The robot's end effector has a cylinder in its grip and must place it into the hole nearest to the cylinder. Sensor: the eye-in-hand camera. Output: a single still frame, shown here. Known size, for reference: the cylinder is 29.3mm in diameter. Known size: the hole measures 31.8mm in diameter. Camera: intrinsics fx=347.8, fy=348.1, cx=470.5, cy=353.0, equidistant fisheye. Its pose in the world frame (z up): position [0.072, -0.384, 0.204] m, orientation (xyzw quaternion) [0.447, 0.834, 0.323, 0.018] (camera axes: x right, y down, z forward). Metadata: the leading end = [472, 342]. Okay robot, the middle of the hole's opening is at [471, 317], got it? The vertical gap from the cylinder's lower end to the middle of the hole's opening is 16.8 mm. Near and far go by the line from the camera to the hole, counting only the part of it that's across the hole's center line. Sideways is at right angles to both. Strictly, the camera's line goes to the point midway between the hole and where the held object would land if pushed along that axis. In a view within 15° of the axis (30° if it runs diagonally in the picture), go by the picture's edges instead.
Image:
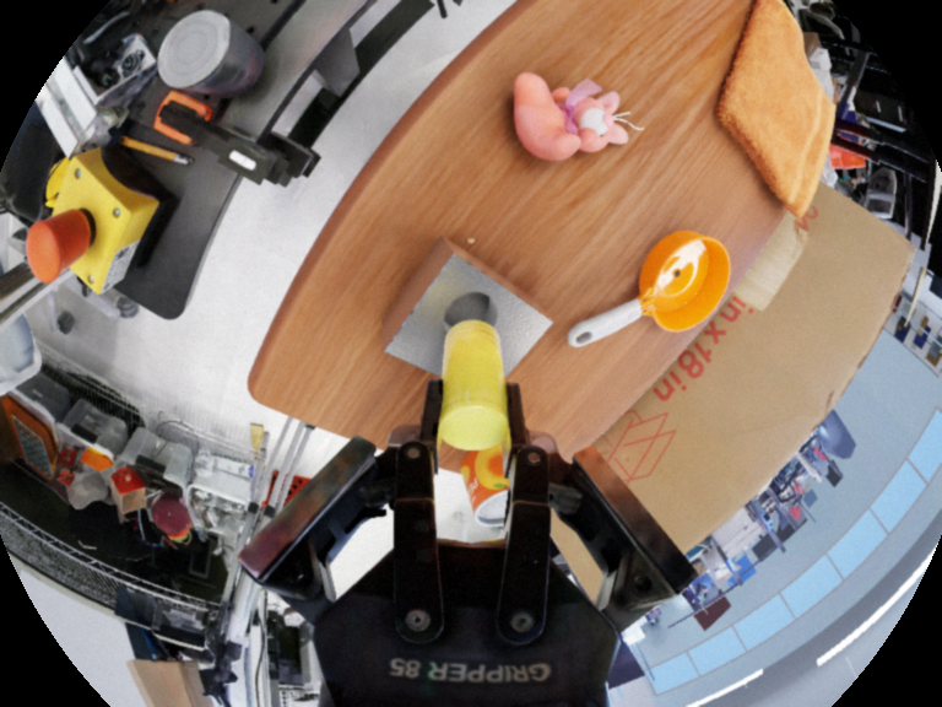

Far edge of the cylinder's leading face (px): [482, 361]
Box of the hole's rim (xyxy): [443, 292, 497, 341]
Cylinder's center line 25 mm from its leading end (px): [472, 373]
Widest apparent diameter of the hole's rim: 56 px
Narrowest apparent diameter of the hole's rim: 47 px
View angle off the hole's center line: 33 degrees
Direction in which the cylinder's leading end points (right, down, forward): [0.00, -0.62, 0.78]
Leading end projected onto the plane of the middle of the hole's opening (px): [464, 326]
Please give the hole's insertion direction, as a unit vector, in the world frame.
[0.00, 0.00, -1.00]
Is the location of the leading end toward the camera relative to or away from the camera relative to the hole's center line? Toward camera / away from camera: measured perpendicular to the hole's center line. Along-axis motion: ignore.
Away
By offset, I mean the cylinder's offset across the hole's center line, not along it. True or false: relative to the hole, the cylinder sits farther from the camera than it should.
True
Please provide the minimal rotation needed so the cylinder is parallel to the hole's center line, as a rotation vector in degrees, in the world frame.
[-9, -12, 0]
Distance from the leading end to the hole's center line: 6.7 mm
